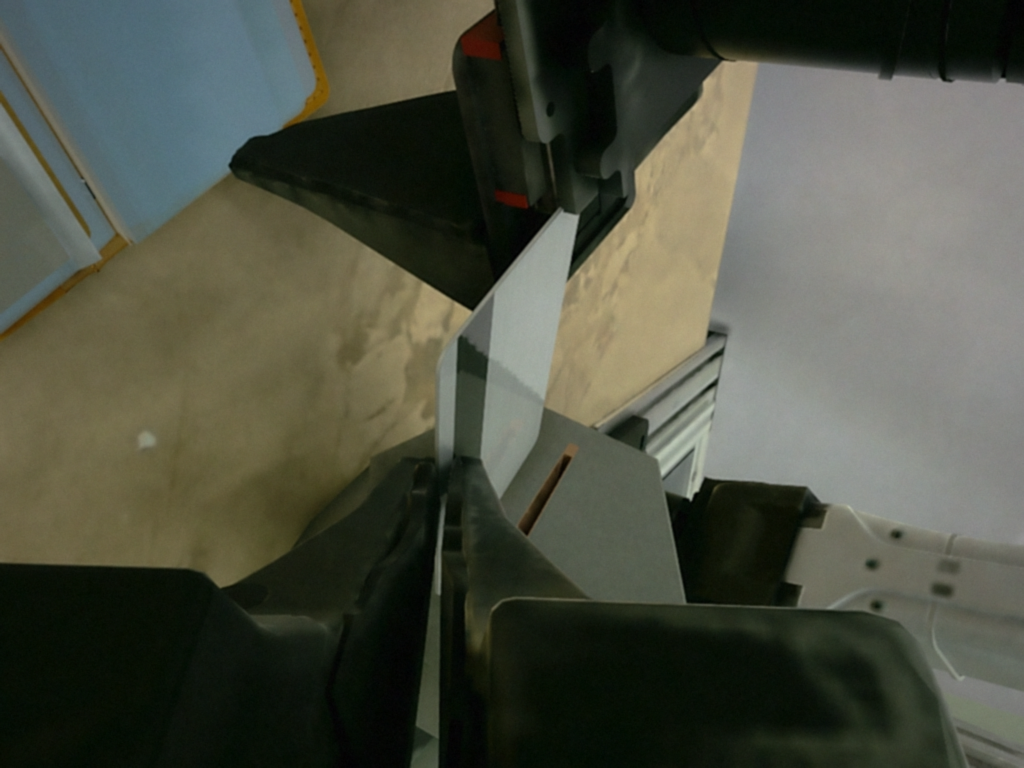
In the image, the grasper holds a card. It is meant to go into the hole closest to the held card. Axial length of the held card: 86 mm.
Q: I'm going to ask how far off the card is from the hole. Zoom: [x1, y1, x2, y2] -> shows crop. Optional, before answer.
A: [160, 140, 770, 750]
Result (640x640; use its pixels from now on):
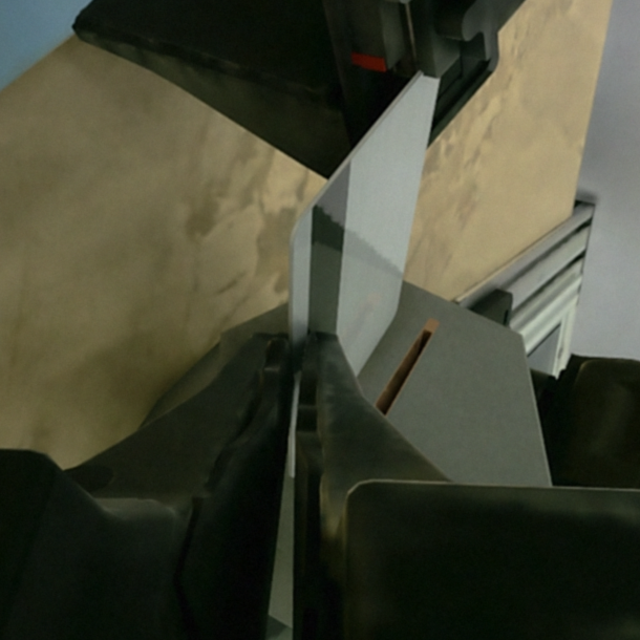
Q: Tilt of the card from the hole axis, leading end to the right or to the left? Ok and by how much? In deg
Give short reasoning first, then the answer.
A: Leading end at (346, 390)
50 mm back along its center line: (361, 262)
If it were straight, that would be at (363, 266)
The difference has a component of 2.8 px to the left
At about 5.04 px/mm, that's 2.8 / 5.04 = 0.6 mm
Its tail end leans asin(0.6 / 50) = 1° that way, so its leading end points to the right
So: right, 1°
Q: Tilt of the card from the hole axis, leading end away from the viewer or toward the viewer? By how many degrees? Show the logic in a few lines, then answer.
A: If it were straight, the card would be seen about 29° from end-on
It's seen about 30° from end-on
Its tail end leans 30 - 29 = 1° away from the viewer, so its leading end points toward the viewer
So: toward, 1°
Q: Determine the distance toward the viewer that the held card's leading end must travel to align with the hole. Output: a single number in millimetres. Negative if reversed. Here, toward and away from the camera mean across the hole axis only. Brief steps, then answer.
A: Leading end at (346, 390), hole at (379, 411)
Gap along the axis ≈ 5.0 mm
Pushed straight in, it lands at (345, 400)
Its miss has a component of 5.7 px away from the viewer
Scale that way ≈ 3.58 px/mm
Offset = 5.7 / 3.58 = 1.6 mm
So: 1.6
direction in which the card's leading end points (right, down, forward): [-0.08, 0.64, 0.77]
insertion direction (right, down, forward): [-0.09, 0.62, 0.78]
